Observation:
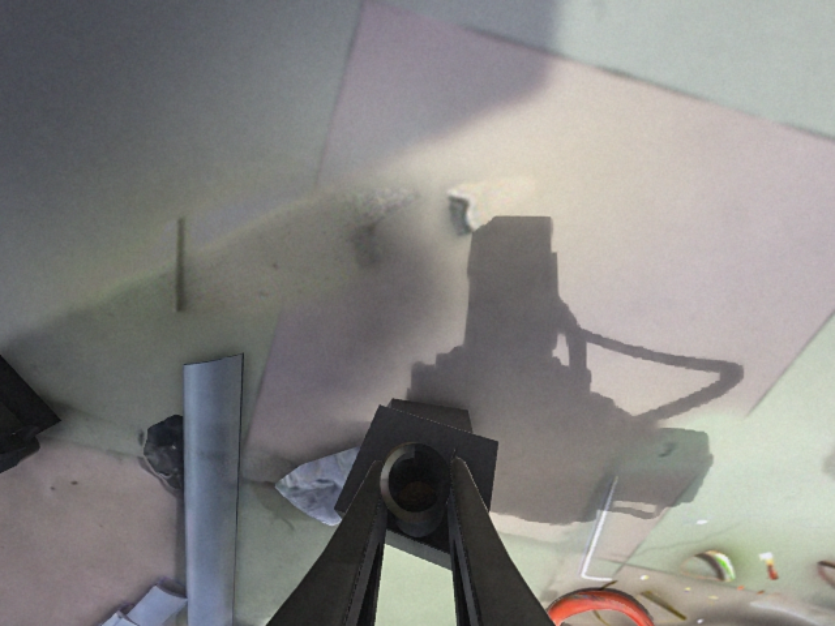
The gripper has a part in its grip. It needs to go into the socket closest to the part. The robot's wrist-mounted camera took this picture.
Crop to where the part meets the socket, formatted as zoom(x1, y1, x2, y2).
zoom(310, 410, 520, 620)
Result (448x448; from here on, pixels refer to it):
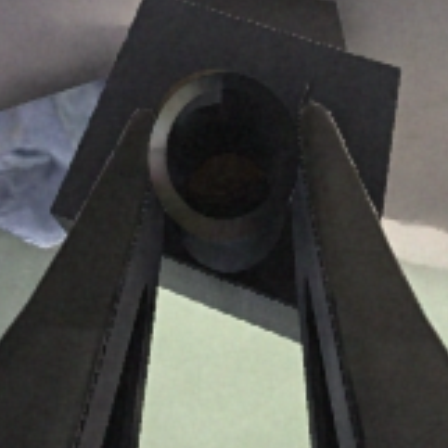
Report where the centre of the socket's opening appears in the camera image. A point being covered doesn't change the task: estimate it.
(213, 132)
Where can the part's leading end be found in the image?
(229, 202)
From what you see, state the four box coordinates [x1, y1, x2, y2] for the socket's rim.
[158, 76, 267, 194]
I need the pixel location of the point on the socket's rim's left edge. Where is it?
(158, 132)
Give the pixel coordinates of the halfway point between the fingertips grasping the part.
(229, 134)
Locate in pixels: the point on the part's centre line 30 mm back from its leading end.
(225, 160)
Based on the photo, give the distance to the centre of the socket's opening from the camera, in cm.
12.8 cm
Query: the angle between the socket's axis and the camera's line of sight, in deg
16.5°
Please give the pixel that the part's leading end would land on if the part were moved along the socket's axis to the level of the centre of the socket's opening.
(229, 205)
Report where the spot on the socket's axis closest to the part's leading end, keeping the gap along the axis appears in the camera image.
(213, 129)
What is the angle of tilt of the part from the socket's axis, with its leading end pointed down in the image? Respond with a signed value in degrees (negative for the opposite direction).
-3.2
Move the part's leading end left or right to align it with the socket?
left
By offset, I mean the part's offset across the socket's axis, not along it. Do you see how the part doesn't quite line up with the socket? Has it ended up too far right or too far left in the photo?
It's ended up too far right.
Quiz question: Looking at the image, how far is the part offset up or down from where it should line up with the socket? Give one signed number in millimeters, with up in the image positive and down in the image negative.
-11 mm
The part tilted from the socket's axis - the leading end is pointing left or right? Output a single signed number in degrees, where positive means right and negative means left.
2.0
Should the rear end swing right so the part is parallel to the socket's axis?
yes
